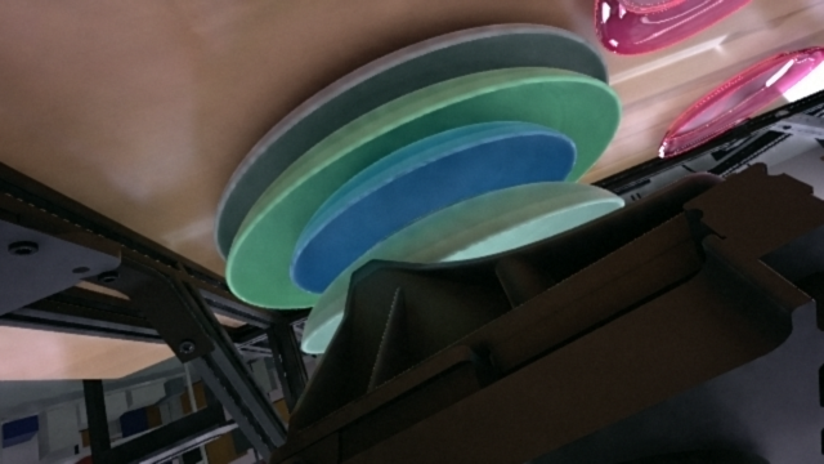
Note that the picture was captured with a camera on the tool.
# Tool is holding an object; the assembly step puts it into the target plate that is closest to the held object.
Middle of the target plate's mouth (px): (437, 230)
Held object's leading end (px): (440, 239)
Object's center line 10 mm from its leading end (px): (447, 253)
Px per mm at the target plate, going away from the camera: 0.4
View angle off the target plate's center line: 73.0 degrees
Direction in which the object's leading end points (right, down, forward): [-0.39, -0.87, 0.31]
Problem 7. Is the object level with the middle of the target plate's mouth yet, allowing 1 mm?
No
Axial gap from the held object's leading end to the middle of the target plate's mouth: 9.8 mm
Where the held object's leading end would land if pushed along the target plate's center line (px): (434, 226)
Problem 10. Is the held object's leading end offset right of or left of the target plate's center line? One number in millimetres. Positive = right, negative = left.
-0.5
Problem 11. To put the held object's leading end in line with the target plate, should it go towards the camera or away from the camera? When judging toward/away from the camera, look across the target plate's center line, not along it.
Away
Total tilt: 0.5 degrees
